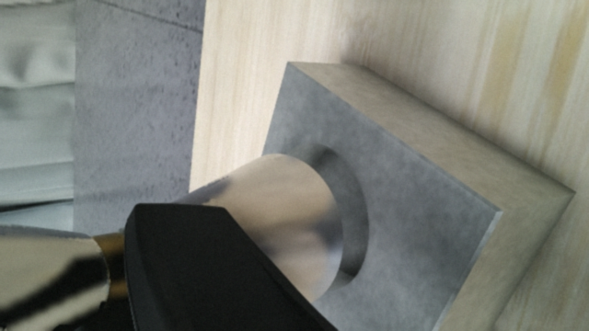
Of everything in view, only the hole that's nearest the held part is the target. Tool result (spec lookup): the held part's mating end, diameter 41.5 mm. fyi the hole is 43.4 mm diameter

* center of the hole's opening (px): (314, 216)
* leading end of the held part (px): (278, 230)
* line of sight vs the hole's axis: 50.5 degrees
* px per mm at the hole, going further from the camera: 2.2
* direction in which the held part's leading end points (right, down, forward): [0.61, -0.04, 0.79]
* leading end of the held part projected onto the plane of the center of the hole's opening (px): (321, 221)
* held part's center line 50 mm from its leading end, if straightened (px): (86, 269)
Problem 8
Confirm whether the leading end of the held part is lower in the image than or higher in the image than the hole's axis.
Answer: lower
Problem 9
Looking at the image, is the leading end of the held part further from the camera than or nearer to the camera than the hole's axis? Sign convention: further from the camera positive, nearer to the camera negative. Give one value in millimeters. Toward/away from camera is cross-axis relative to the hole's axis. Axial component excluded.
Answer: -2.6
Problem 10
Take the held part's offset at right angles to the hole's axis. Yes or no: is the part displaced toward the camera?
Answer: Yes
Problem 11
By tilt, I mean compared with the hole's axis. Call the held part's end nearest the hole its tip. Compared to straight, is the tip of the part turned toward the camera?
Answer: No
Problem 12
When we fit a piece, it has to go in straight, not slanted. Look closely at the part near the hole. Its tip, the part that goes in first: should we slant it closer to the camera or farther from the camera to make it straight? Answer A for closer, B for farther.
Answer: A
